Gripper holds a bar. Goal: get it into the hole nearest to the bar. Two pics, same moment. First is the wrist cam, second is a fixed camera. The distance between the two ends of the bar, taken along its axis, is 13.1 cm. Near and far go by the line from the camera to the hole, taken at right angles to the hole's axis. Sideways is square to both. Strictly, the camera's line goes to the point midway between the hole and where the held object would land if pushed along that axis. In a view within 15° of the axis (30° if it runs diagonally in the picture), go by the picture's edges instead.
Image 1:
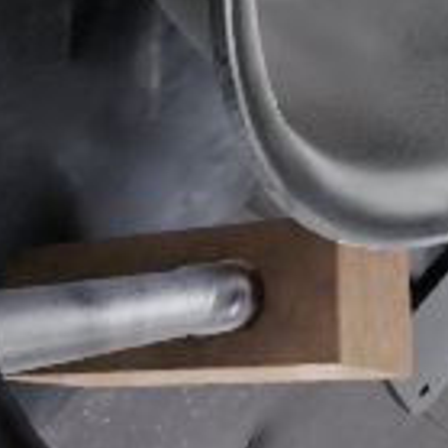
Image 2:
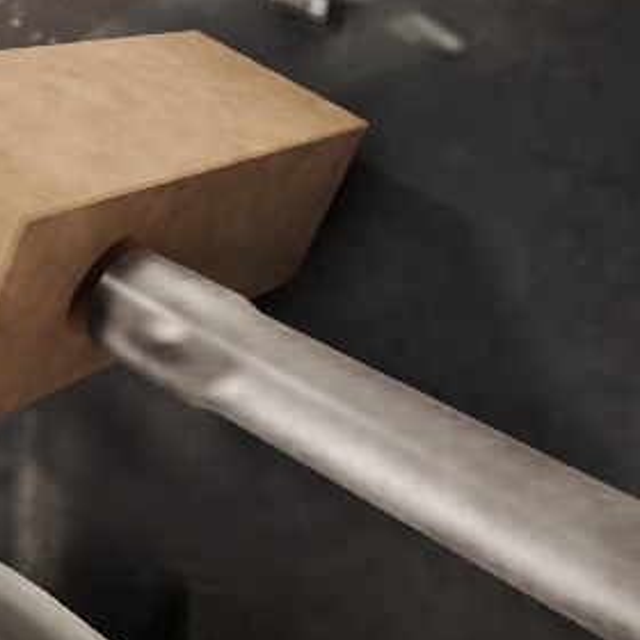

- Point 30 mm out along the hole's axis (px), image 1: [143, 273]
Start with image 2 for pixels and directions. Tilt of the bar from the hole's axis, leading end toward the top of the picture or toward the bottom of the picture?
Down
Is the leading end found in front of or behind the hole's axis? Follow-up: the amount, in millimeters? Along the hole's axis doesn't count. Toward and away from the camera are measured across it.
0.5 mm in front
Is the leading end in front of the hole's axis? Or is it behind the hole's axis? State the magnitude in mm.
0.5 mm in front
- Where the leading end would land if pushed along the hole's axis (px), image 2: [106, 287]
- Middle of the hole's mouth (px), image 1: [232, 294]
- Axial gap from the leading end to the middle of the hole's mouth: 3.0 mm
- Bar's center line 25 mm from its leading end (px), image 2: [314, 405]
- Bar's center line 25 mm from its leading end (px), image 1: [166, 302]
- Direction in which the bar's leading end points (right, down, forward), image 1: [0.45, 0.14, 0.88]
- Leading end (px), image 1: [225, 293]
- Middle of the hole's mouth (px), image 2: [107, 289]
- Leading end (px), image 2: [126, 302]
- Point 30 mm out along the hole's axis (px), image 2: [330, 450]
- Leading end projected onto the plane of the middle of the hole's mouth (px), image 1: [233, 295]
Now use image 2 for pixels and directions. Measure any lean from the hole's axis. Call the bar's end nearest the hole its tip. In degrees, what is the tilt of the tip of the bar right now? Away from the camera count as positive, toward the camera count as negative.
+12°
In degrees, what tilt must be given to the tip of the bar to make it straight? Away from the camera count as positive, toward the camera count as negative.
-12°
